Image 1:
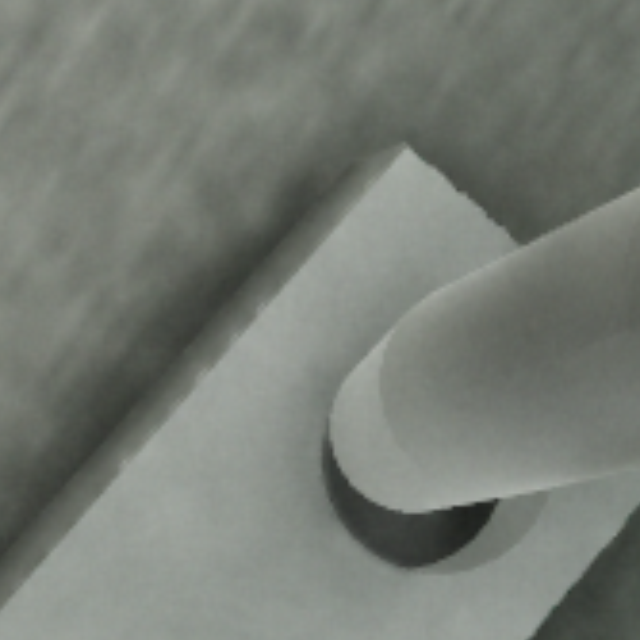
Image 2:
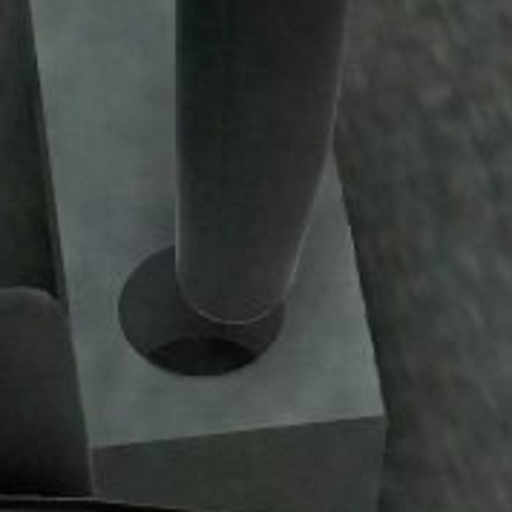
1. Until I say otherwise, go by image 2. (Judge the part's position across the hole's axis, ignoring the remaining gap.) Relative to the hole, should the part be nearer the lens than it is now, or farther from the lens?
Nearer
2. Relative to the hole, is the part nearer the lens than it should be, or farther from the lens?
Farther
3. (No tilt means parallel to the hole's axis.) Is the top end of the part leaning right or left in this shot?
Right.
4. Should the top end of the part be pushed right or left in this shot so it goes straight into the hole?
Left.
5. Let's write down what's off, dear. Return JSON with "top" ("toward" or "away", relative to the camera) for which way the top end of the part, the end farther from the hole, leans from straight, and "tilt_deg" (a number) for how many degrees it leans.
{"top": "toward", "tilt_deg": 6}
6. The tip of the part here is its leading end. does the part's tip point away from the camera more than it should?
yes
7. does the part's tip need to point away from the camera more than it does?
no
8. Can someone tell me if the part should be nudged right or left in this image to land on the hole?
It should be nudged left.
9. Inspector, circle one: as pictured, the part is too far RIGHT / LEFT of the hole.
Right
